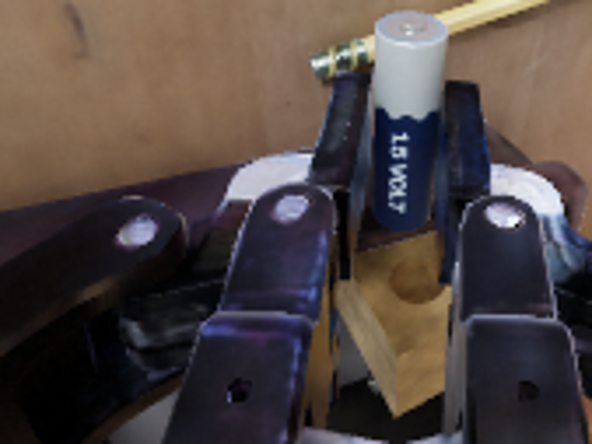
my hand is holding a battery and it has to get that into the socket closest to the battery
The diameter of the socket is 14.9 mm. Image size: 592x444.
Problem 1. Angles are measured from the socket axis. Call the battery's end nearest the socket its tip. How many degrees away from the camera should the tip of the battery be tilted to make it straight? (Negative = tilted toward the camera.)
2°
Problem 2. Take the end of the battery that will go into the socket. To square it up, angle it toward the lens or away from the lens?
Away from the lens
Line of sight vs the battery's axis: 46 deg
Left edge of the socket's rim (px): [389, 279]
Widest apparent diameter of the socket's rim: 56 px
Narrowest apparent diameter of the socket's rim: 46 px
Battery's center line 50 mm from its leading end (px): [412, 23]
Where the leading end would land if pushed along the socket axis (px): [399, 277]
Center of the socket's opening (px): [418, 279]
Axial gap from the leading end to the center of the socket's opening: 25.7 mm
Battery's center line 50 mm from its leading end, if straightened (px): [410, 28]
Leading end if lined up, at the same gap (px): [423, 213]
